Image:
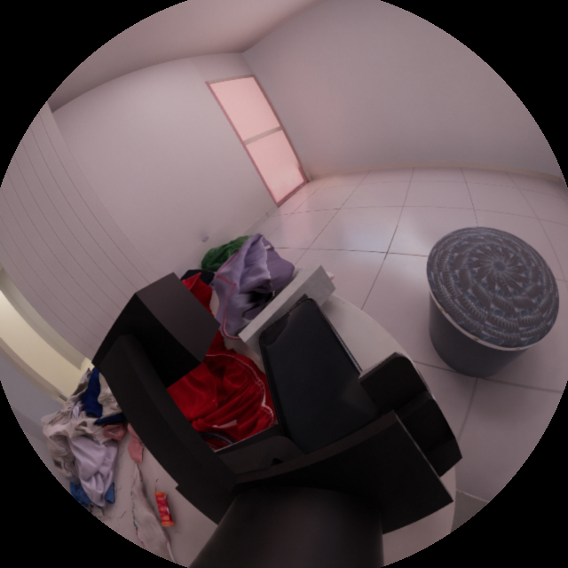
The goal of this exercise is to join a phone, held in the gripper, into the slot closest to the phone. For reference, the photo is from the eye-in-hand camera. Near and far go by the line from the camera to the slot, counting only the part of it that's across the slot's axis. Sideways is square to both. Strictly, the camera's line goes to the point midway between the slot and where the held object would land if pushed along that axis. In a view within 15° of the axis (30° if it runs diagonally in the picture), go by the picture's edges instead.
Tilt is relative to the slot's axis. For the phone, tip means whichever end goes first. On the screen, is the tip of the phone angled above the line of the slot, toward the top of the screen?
Yes
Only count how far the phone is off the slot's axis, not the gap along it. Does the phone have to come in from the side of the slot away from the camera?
No
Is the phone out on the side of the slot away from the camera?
No
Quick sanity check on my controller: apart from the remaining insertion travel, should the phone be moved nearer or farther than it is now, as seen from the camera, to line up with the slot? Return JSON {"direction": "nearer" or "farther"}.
{"direction": "farther"}
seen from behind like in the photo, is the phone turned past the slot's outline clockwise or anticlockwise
anticlockwise
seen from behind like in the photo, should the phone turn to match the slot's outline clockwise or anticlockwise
clockwise
